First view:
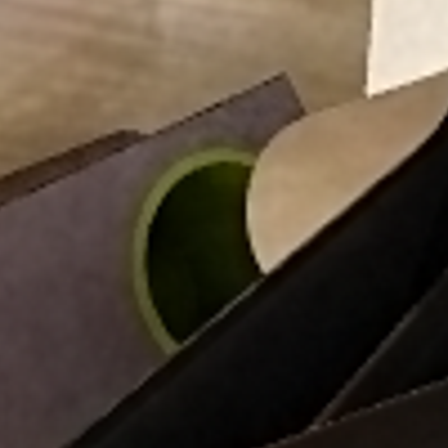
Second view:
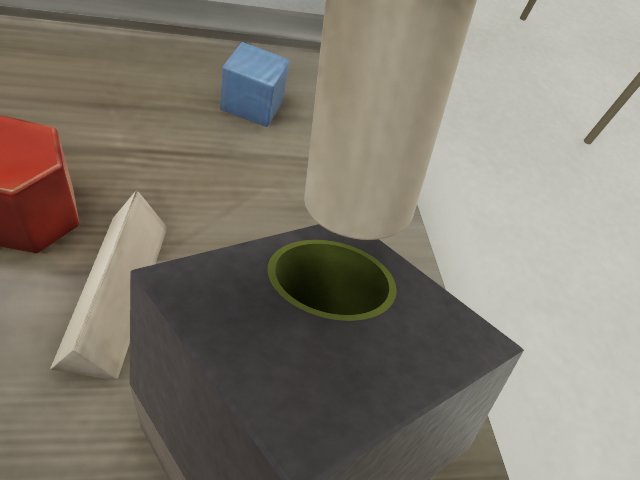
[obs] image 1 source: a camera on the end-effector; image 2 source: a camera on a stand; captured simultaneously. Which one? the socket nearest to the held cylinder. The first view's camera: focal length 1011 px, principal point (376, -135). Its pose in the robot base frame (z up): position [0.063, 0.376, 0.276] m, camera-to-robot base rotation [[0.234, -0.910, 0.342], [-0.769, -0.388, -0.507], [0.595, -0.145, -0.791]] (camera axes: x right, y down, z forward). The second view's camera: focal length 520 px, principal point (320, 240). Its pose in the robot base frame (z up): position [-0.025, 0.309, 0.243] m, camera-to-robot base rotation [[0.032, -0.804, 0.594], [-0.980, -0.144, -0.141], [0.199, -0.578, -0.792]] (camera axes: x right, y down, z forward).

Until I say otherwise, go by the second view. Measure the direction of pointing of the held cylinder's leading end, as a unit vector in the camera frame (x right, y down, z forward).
[-0.10, 0.74, 0.67]
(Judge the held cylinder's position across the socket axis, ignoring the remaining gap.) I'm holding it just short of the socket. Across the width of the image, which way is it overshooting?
To the right.
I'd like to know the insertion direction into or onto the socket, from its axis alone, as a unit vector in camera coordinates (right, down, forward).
[-0.20, 0.83, 0.52]
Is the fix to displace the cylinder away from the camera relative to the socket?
No
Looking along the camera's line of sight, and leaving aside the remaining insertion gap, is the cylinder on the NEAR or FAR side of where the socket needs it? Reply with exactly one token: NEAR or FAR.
FAR
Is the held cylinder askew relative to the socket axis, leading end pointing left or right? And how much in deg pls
right, 3 degrees
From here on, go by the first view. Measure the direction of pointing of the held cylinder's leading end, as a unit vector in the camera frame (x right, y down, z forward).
[-0.55, 0.36, 0.75]
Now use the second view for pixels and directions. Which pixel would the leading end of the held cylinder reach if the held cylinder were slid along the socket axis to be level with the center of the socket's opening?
(340, 270)
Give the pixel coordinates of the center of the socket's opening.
(332, 276)
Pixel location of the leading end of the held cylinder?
(358, 204)
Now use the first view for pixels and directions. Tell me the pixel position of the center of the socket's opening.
(235, 260)
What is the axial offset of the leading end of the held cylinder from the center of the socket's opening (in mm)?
22.4 mm
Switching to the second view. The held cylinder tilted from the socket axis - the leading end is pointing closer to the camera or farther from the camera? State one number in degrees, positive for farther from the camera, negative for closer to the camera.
11
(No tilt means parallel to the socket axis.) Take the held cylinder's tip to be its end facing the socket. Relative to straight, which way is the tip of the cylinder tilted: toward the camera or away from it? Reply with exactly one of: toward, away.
away
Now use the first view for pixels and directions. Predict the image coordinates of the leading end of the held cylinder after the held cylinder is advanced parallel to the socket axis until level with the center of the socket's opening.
(249, 244)
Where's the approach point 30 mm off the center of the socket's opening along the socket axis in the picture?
(347, 215)
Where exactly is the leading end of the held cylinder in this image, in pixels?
(330, 210)
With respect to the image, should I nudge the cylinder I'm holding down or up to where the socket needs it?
down
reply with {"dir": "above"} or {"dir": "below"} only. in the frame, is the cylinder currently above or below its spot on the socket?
{"dir": "above"}
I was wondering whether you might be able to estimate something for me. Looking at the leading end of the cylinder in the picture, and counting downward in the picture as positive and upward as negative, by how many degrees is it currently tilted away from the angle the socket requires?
-6°
